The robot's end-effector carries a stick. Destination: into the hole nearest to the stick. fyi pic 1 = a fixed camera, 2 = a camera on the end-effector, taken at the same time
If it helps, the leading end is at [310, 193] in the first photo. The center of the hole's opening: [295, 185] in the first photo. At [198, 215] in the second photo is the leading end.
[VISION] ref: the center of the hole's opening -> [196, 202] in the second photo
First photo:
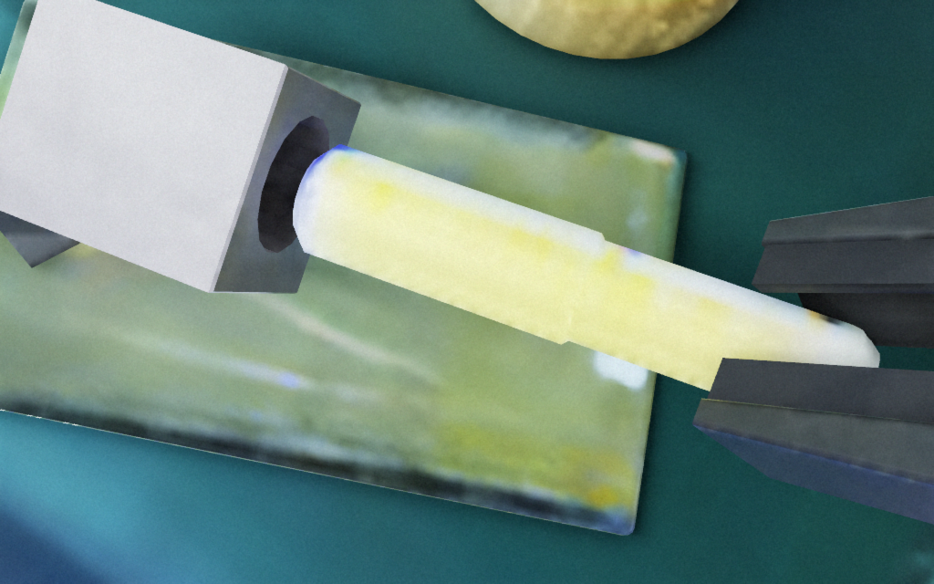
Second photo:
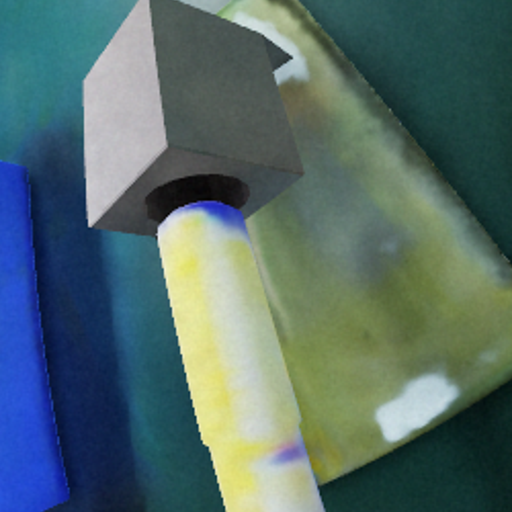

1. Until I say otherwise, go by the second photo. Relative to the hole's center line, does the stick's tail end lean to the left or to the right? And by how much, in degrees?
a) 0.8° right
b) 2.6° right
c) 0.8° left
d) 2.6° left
b
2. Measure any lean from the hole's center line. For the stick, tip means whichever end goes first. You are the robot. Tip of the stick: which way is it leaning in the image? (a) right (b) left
b
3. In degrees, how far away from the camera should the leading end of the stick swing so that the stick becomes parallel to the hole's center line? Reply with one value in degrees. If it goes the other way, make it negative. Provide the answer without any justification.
+1.2
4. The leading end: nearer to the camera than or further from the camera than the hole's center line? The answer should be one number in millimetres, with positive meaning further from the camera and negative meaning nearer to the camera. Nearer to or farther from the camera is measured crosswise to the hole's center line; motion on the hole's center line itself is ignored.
+0.5
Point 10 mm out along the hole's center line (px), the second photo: [203, 239]
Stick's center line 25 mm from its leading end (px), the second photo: [221, 312]
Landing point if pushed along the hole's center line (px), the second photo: [195, 203]
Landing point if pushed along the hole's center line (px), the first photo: [294, 187]
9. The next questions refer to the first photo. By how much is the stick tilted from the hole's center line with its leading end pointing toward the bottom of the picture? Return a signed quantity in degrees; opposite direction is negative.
+0.7
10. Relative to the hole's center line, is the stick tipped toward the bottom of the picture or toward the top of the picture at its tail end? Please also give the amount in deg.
Up, 0.7°
